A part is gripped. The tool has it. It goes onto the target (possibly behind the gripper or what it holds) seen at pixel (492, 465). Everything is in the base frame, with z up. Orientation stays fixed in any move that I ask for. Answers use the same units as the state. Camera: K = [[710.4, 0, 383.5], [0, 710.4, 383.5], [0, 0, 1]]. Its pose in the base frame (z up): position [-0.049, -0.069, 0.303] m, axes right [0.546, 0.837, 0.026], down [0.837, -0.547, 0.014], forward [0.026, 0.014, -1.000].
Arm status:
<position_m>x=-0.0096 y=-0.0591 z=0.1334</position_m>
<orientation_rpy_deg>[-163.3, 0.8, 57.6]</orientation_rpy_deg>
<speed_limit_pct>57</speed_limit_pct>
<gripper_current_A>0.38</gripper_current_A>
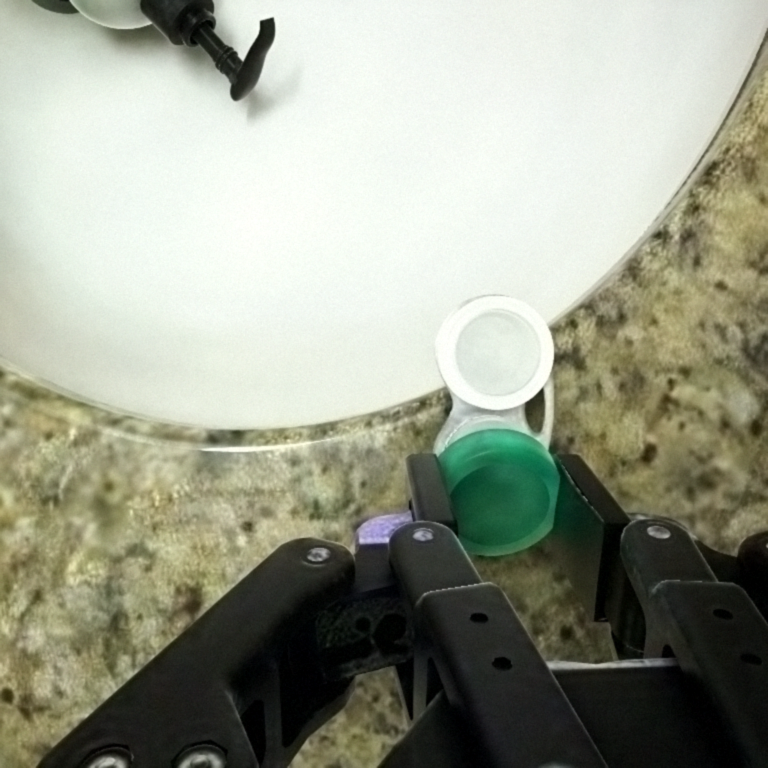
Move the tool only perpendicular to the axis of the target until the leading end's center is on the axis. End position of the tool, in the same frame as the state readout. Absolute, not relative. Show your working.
Now at x=-0.0096 y=-0.0591 z=0.1334
Move by x=0.0016 y=0.0043 z=0.0000
x: -0.0096 + 0.0016 = -0.0080
y: -0.0591 + 0.0043 = -0.0548
z: 0.1334 + 0.0000 = 0.1334
=> x=-0.0080 y=-0.0548 z=0.1334
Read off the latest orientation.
[-163.3, 0.8, 57.6]
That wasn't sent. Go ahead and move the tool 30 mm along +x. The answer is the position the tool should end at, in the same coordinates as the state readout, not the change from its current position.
x=0.0204 y=-0.0591 z=0.1334
